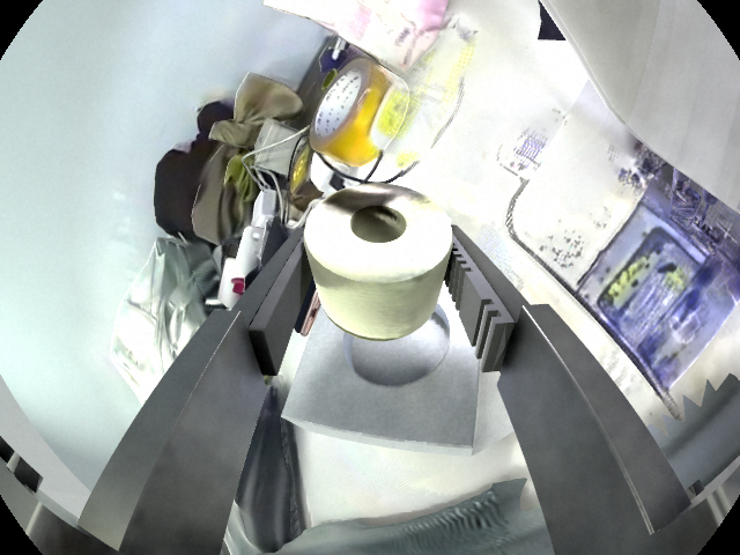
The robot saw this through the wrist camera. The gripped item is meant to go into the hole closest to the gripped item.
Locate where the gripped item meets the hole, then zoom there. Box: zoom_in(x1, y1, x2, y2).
zoom_in(210, 120, 510, 420)
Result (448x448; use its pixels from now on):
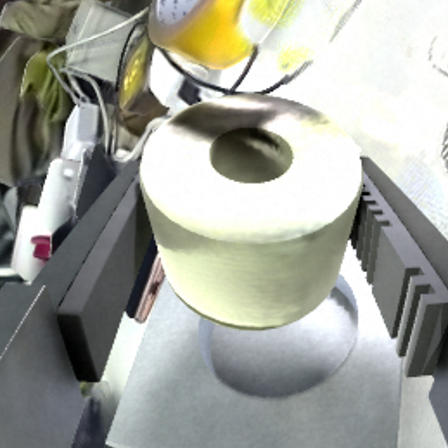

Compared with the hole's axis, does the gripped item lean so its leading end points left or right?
left

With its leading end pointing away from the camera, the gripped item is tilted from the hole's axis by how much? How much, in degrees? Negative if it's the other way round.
8

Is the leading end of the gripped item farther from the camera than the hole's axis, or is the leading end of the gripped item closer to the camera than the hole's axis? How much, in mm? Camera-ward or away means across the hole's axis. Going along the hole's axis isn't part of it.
2.6 mm farther

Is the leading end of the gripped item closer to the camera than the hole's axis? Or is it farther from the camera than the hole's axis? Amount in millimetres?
2.6 mm farther
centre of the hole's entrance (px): x=275, y=319
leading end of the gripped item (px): x=251, y=251
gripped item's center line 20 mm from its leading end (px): x=251, y=191
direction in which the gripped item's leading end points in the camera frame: [0.02, 0.63, 0.78]
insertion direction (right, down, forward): [0.28, 0.65, 0.71]
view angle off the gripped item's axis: 37°
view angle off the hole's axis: 33°
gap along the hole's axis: 26.8 mm
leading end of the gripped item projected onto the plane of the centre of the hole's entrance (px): x=276, y=310
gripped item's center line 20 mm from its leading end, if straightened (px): x=226, y=190
